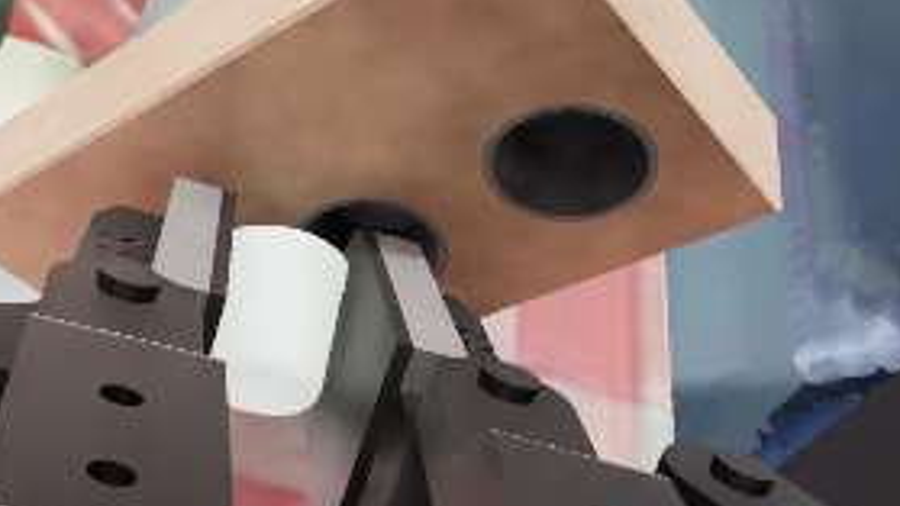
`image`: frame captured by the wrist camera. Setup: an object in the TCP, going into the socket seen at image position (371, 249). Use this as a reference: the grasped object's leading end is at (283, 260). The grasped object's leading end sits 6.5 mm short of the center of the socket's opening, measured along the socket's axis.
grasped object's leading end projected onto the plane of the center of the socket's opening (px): (292, 215)
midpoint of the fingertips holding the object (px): (270, 315)
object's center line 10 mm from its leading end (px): (266, 340)

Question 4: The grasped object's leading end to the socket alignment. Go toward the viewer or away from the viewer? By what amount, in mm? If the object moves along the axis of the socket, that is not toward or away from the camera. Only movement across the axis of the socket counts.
3.8 mm away

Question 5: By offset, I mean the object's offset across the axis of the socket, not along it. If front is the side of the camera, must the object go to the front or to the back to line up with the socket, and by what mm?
To the back, 3.8 mm.
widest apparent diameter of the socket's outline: 138 px
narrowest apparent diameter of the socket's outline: 86 px
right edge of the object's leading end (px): (350, 273)
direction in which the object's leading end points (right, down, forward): [0.18, -0.89, 0.42]
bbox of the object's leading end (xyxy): [217, 223, 350, 294]
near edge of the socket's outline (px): (380, 205)
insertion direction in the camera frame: [0.14, -0.83, 0.54]

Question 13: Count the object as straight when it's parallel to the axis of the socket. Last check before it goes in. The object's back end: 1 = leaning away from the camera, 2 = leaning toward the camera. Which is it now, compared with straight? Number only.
1

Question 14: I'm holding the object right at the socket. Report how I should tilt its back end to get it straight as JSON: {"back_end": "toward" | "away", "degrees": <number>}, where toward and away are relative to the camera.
{"back_end": "toward", "degrees": 8}
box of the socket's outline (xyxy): [302, 204, 440, 291]
